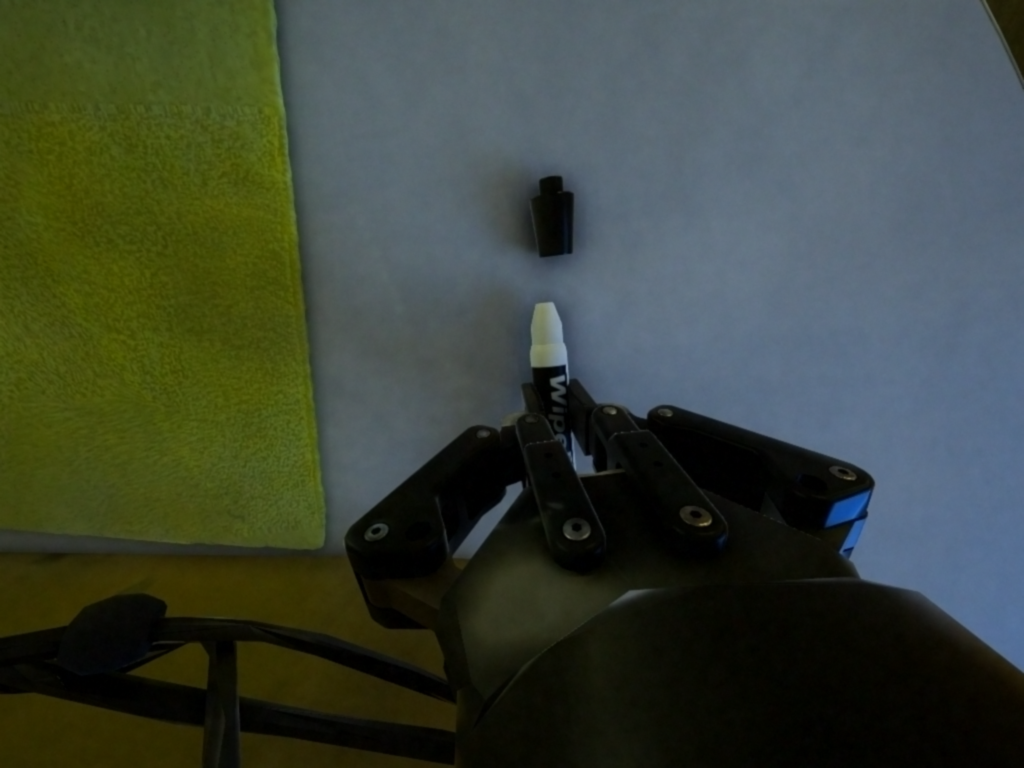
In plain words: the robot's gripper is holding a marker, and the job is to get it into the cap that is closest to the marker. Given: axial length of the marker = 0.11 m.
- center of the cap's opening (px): (555, 254)
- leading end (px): (544, 303)
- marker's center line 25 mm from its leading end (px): (548, 357)
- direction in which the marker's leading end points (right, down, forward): [-0.09, -0.99, -0.14]
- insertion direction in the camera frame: [-0.12, -0.93, -0.34]
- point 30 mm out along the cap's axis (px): (560, 321)
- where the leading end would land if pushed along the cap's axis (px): (540, 256)
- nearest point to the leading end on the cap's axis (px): (559, 300)
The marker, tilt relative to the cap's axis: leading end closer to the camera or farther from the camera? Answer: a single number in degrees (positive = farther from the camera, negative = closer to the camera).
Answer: 12
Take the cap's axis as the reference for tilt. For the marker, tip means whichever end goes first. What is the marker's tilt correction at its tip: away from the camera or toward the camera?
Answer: The tip needs 12° toward the camera.
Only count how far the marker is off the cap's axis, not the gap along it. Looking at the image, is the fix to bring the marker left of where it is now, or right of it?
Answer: The fix is to bring it right.
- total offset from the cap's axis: 8 mm
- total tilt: 12°
